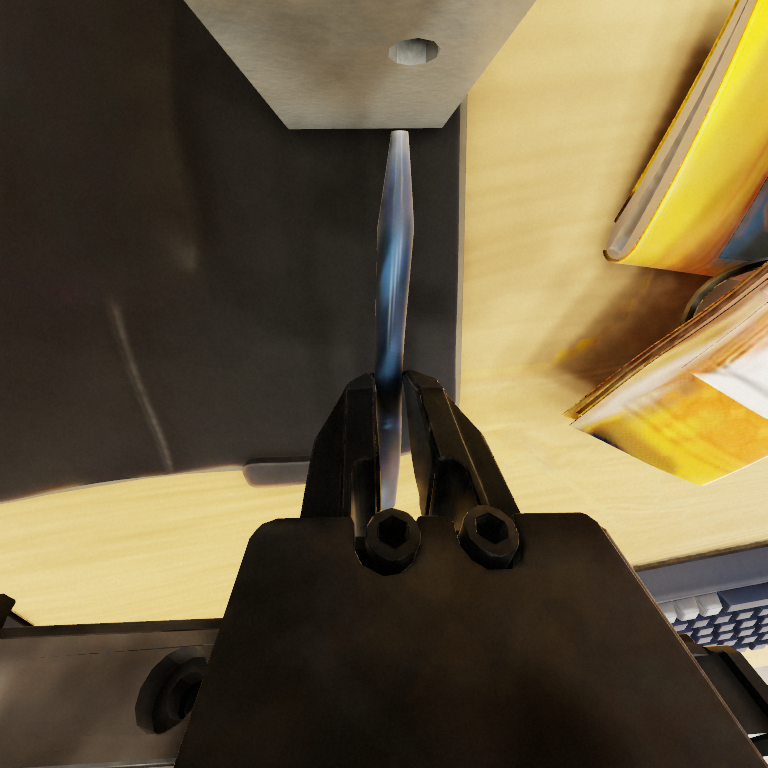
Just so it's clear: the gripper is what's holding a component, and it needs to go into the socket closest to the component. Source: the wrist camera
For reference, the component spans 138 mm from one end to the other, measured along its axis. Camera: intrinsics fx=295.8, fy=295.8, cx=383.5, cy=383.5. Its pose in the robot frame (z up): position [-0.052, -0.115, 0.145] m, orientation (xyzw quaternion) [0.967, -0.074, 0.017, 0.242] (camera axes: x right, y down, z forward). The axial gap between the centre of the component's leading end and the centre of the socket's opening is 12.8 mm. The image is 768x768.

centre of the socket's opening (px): (413, 52)
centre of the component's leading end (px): (399, 131)
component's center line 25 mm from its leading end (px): (395, 249)
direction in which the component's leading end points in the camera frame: [0.01, -0.84, -0.55]
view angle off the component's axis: 83°
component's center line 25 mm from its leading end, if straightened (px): (398, 250)
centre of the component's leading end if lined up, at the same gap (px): (412, 131)
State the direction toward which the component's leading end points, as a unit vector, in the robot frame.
[0.14, 0.99, 0.09]
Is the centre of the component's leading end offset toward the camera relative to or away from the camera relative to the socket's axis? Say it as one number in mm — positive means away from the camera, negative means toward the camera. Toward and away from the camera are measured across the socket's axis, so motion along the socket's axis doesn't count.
0.0
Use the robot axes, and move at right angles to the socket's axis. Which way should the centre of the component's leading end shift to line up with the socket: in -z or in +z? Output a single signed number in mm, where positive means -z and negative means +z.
-0.4
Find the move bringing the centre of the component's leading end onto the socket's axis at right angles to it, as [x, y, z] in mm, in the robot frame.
[2.9, -0.3, 0.4]
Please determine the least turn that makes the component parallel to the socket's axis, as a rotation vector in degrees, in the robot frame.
[-5, 1, 1]
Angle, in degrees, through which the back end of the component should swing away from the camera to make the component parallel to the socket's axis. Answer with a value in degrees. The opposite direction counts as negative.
-5
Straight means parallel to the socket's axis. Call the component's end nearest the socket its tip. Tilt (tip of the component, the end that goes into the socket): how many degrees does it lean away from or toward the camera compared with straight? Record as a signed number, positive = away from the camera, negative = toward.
-5°
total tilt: 5°
